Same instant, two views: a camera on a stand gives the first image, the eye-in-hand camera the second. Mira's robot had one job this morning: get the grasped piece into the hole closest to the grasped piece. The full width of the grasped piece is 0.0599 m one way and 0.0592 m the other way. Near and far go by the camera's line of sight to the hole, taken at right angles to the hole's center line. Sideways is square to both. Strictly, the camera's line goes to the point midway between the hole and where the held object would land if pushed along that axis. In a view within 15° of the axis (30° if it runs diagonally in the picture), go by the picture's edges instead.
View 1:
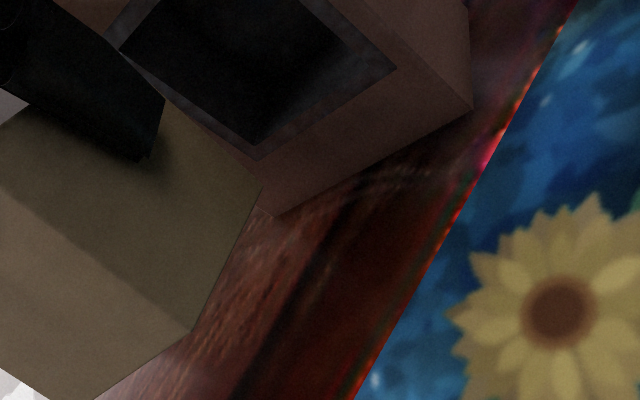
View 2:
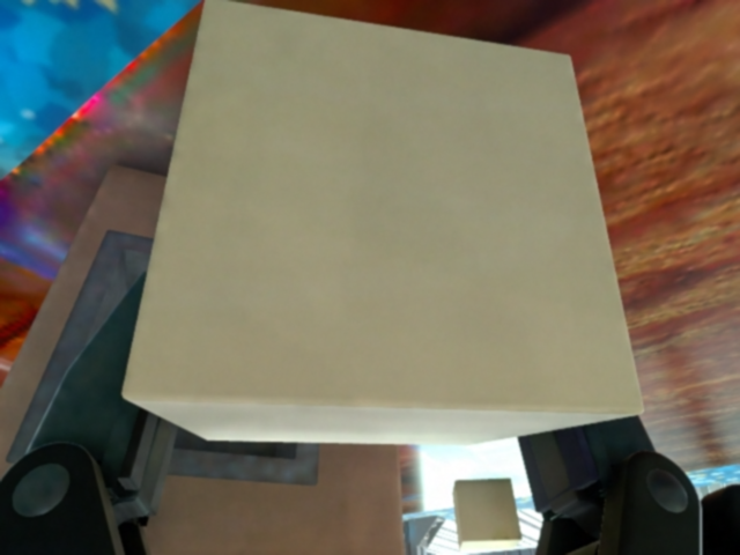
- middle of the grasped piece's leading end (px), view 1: (139, 174)
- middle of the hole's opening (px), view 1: (240, 58)
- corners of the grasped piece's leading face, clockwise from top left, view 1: (110, 46), (265, 185), (161, 271), (22, 163)
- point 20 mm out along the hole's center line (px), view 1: (227, 98)
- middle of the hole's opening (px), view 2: (203, 346)
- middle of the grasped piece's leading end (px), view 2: (346, 318)
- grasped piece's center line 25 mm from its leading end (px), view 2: (361, 280)
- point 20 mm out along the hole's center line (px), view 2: (209, 311)
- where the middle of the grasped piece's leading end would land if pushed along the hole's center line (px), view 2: (309, 381)
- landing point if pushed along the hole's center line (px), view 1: (173, 94)
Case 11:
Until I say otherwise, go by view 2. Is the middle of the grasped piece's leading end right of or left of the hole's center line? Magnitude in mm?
33.4 mm right
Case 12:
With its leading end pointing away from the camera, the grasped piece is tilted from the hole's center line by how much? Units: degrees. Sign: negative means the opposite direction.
+16
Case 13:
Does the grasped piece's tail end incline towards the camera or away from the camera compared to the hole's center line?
towards
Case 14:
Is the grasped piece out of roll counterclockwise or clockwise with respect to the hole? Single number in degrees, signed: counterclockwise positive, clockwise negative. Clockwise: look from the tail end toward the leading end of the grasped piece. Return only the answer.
+2
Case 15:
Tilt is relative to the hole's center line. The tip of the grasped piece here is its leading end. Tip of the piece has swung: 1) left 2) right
2
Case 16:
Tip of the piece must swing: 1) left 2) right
1
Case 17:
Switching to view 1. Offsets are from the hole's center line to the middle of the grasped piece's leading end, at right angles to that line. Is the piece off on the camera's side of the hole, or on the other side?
the other side
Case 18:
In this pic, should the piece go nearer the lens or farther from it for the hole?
Nearer
